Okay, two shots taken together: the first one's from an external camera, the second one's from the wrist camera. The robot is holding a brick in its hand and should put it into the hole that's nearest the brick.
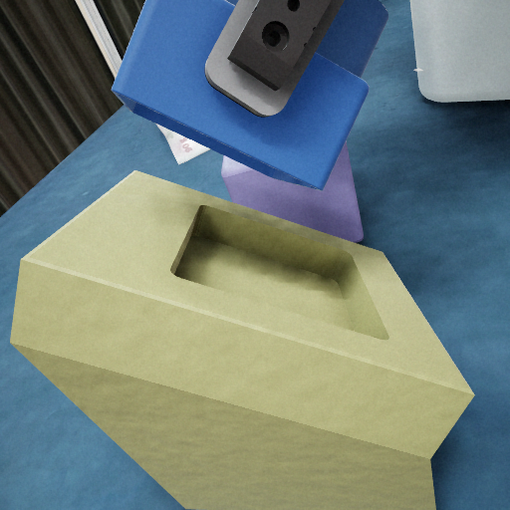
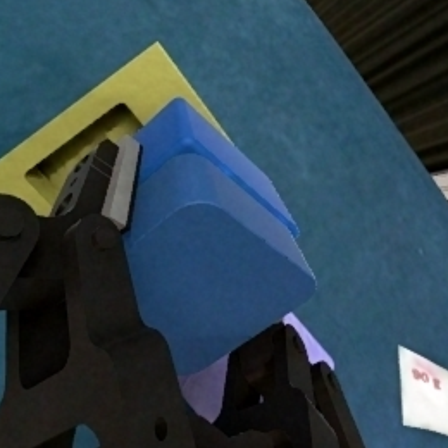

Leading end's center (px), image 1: (213, 146)
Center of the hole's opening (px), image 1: (279, 260)
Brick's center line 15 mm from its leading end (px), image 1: (230, 103)
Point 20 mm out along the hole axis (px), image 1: (300, 208)
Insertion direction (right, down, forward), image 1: [-0.32, 0.87, 0.38]
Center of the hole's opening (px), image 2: (113, 184)
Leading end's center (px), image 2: (177, 186)
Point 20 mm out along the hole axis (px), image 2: (104, 202)
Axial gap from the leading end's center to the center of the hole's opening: 28 mm
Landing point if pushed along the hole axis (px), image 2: (176, 164)
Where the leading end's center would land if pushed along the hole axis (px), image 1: (191, 219)
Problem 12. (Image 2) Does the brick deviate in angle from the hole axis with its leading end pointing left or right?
Left
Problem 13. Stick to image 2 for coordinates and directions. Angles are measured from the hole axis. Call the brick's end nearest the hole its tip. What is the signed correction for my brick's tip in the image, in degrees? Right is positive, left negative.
7°
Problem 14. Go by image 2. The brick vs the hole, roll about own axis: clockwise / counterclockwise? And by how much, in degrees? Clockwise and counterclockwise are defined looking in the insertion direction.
Counterclockwise, 8 degrees
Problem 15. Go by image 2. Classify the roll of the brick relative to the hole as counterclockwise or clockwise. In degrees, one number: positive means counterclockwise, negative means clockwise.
8
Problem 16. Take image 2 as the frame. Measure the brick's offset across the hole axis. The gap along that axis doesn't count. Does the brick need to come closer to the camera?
No.
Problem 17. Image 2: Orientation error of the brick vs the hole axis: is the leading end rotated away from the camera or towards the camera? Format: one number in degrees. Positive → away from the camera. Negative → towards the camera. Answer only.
-14
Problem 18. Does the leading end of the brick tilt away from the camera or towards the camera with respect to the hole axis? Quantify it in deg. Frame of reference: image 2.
Towards, 14 degrees
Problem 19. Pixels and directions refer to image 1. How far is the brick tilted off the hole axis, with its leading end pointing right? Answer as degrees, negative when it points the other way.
-5
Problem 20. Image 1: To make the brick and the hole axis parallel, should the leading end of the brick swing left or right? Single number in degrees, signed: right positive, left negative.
5
